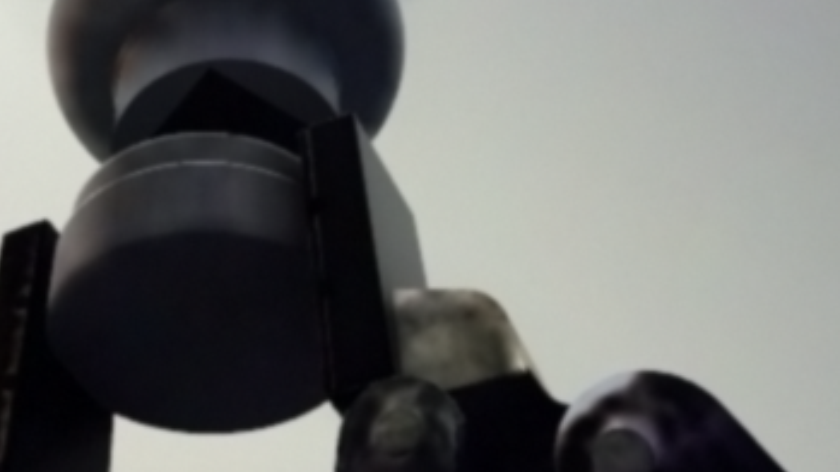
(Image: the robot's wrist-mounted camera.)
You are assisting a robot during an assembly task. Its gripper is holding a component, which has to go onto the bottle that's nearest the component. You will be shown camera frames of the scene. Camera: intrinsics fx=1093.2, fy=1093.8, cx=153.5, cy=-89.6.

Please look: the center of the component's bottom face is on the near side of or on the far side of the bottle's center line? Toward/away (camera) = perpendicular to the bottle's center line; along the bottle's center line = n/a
Far side

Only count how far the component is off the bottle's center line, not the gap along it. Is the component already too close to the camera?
No

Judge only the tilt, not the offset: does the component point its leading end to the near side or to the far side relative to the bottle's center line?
Near side

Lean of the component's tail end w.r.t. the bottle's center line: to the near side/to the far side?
Far side

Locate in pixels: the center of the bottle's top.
(228, 158)

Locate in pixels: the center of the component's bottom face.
(205, 231)

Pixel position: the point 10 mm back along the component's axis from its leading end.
(206, 294)

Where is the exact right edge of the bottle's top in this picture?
(348, 156)

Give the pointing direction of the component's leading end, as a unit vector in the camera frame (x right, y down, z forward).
[0.04, -0.54, 0.84]

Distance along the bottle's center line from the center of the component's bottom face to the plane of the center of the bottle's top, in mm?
5.5 mm

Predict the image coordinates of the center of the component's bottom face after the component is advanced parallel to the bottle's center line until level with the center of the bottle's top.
(205, 204)

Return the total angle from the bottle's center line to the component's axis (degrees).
7
